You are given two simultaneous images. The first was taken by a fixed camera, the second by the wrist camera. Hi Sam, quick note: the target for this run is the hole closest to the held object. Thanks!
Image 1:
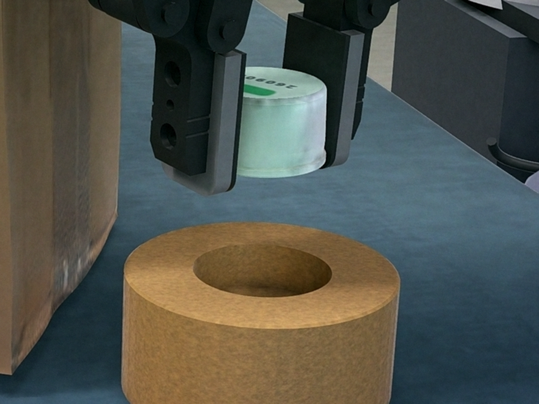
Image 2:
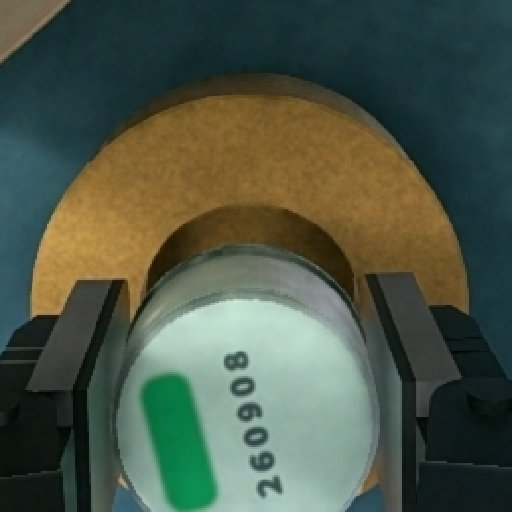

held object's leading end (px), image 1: [260, 157]
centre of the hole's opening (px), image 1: [262, 269]
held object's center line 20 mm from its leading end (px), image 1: [263, 83]
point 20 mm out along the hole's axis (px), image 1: [266, 198]
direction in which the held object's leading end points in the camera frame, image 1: [-0.05, 0.94, 0.33]
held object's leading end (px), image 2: [246, 364]
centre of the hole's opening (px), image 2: [249, 312]
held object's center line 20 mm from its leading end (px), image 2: [245, 426]
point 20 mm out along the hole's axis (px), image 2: [249, 357]
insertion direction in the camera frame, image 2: [-0.01, -0.05, 1.00]
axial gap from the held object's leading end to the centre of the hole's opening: 3.03 cm
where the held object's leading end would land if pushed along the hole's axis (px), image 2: [248, 295]
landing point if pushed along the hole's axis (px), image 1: [254, 266]

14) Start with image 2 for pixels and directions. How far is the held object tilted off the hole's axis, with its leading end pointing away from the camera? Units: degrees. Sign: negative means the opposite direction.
1

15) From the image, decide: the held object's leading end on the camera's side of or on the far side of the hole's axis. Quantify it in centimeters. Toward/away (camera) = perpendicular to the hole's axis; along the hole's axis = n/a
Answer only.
camera's side, 0.29 cm
